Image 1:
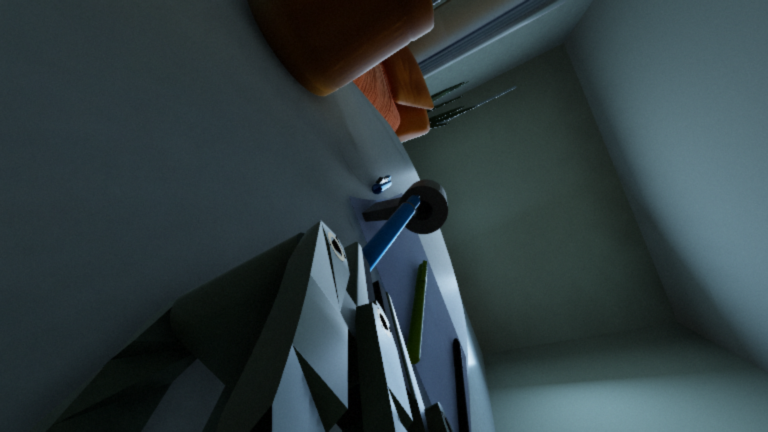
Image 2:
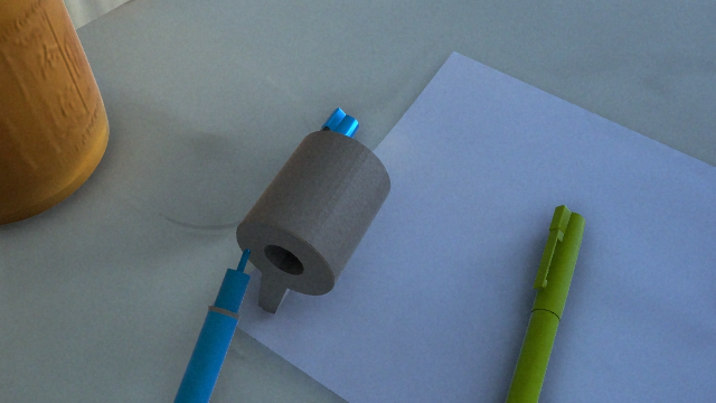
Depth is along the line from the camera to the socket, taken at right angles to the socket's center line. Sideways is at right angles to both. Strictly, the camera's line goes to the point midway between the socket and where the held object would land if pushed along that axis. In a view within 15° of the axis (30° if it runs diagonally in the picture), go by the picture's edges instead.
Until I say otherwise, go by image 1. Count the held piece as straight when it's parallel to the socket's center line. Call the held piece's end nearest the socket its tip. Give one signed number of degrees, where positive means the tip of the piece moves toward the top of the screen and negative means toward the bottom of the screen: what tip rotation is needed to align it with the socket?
-15
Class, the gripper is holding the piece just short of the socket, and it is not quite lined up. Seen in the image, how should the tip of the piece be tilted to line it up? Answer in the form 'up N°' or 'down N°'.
down 15°
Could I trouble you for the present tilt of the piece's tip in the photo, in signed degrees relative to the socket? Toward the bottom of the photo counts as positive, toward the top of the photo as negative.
-15°
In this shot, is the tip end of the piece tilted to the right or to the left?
It's tilted to the right.
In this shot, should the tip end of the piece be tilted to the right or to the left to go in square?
It should be tilted to the left.
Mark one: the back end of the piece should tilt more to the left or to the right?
right
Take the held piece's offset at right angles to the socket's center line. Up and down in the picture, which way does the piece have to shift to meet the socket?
Down
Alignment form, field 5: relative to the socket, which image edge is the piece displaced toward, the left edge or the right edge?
Left edge
